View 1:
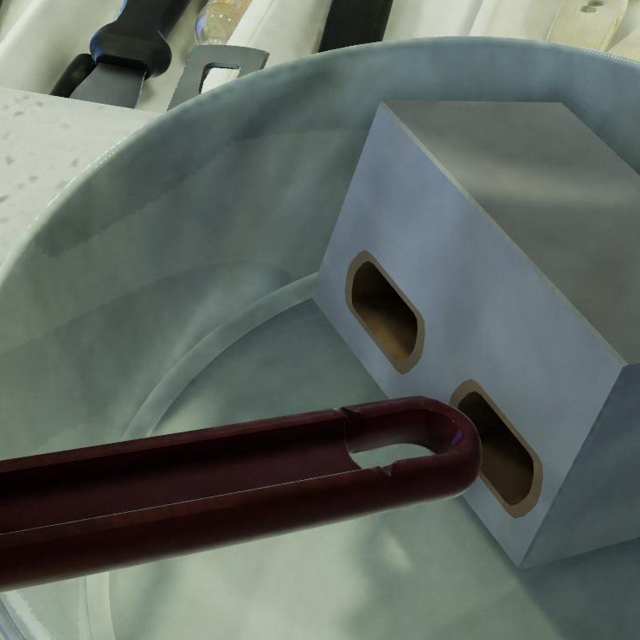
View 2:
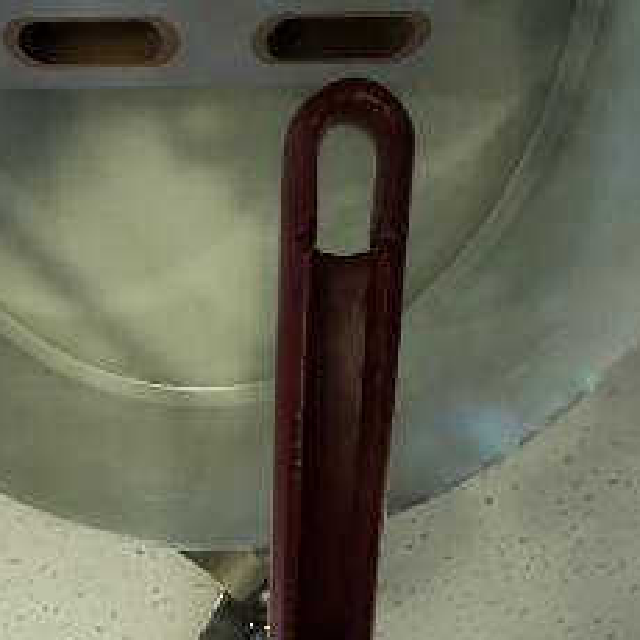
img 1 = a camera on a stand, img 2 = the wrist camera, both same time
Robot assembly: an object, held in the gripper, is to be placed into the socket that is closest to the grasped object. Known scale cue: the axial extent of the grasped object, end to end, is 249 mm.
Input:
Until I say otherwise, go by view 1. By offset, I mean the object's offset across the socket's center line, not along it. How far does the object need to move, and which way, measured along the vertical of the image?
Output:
2.1 mm toward the bottom
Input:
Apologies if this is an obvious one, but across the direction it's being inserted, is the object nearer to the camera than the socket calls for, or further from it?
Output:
nearer
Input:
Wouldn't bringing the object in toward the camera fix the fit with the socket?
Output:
No
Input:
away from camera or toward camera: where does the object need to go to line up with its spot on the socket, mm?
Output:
away from camera, 4.4 mm
